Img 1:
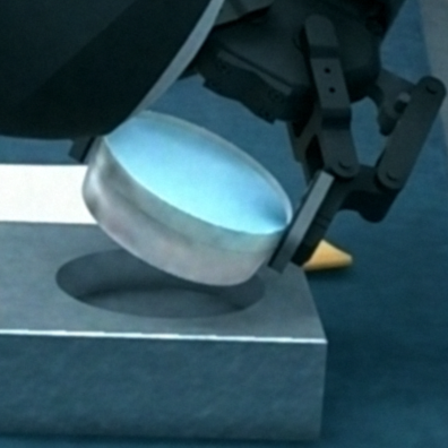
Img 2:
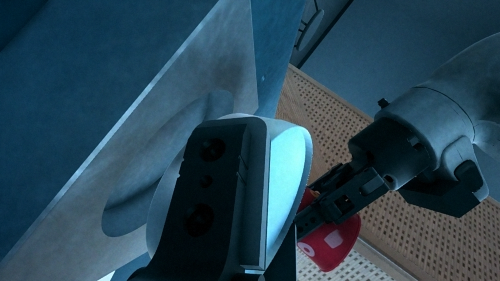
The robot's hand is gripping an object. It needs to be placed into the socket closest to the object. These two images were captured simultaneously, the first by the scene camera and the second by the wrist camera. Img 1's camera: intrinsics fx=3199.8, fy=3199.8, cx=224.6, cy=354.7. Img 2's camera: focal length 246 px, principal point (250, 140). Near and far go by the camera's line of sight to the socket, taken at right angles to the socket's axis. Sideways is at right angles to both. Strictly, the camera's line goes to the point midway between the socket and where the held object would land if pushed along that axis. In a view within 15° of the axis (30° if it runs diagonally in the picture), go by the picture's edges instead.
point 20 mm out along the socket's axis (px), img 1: (163, 232)

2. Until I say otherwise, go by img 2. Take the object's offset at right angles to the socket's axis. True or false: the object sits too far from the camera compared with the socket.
False

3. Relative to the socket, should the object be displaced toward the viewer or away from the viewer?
Away from the viewer
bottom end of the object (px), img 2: (217, 190)
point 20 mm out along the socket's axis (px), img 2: (214, 189)
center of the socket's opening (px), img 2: (180, 163)
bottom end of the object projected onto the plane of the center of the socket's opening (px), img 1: (164, 283)
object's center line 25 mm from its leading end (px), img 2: (264, 218)

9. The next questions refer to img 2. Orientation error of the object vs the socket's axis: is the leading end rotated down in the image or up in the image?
down

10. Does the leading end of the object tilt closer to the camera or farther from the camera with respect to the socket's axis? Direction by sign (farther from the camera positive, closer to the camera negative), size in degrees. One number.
23

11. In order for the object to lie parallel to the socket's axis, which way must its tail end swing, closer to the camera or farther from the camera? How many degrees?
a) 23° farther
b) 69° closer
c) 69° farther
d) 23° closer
a
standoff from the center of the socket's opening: 21.7 mm
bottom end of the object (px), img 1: (167, 228)
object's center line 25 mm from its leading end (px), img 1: (196, 174)
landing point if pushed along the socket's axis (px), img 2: (180, 161)
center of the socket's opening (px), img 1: (160, 282)

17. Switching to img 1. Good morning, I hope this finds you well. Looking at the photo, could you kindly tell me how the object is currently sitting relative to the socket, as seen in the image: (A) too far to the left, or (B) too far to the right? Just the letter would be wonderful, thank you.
B
